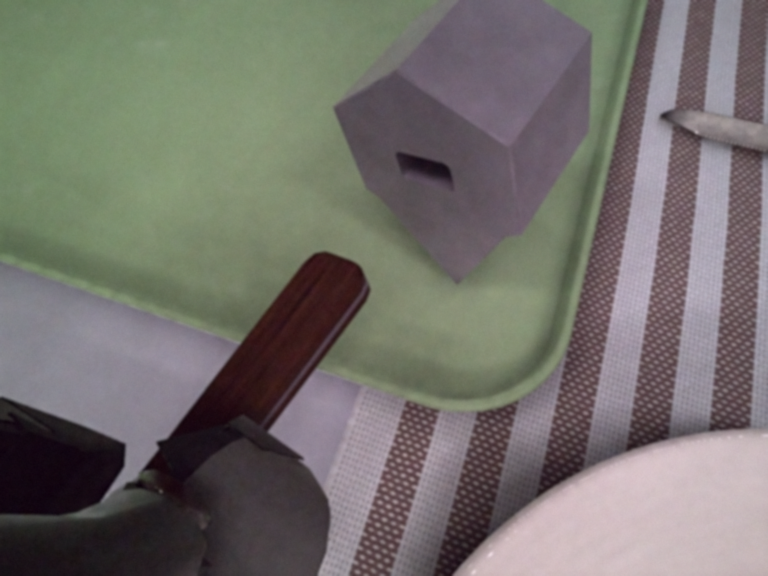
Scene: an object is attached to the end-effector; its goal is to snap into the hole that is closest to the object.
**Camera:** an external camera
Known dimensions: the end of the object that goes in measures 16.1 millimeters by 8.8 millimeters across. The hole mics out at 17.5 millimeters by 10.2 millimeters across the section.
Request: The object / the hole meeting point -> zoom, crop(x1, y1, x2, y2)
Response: crop(160, 40, 580, 460)
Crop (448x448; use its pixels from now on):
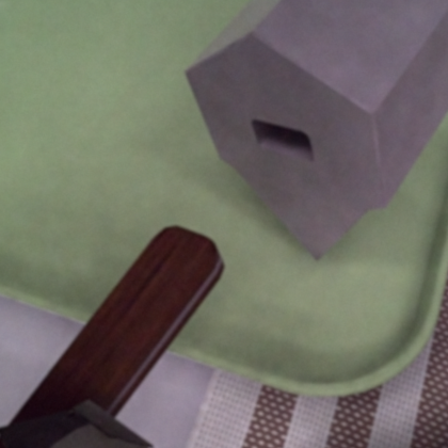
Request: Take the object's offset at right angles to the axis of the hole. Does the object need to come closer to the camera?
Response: No.
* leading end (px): [199, 240]
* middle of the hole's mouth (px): [282, 140]
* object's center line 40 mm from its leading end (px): [81, 398]
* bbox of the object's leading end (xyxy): [169, 219, 230, 261]
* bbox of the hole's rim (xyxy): [251, 119, 314, 161]
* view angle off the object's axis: 69°
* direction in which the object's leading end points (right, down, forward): [0.54, -0.76, 0.37]
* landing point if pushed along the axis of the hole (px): [291, 123]
